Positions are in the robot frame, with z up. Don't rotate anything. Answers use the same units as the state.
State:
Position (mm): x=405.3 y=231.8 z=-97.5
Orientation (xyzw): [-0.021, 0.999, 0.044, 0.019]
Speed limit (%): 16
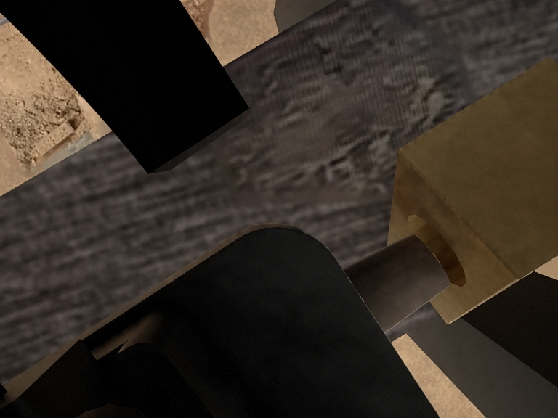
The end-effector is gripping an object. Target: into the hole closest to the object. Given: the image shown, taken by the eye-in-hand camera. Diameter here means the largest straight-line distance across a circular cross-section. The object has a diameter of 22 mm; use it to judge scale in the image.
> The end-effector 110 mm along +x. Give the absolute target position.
x=515.3 y=231.8 z=-97.5
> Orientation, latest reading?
[-0.021, 0.999, 0.044, 0.019]
